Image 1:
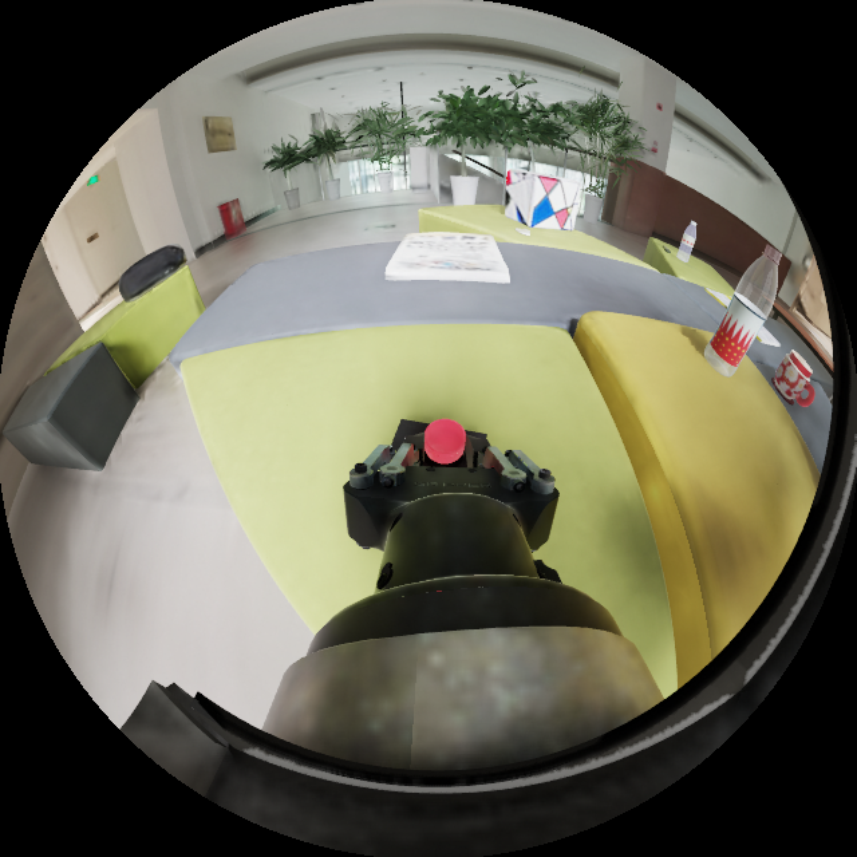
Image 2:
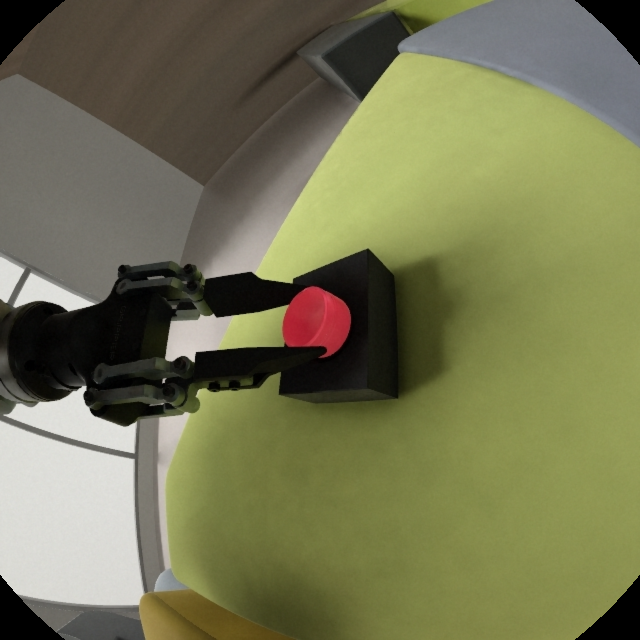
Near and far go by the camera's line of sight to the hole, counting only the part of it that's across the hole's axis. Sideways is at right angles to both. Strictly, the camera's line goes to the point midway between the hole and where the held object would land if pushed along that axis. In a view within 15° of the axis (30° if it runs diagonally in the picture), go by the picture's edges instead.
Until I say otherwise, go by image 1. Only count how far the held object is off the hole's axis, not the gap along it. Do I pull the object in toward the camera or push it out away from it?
Pull it in toward the camera, 3 mm.
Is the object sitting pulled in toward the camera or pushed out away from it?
Pushed out away from the camera, 3 mm.
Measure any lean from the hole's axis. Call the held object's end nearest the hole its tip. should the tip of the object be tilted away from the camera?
no
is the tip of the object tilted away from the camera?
yes
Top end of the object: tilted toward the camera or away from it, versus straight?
Toward
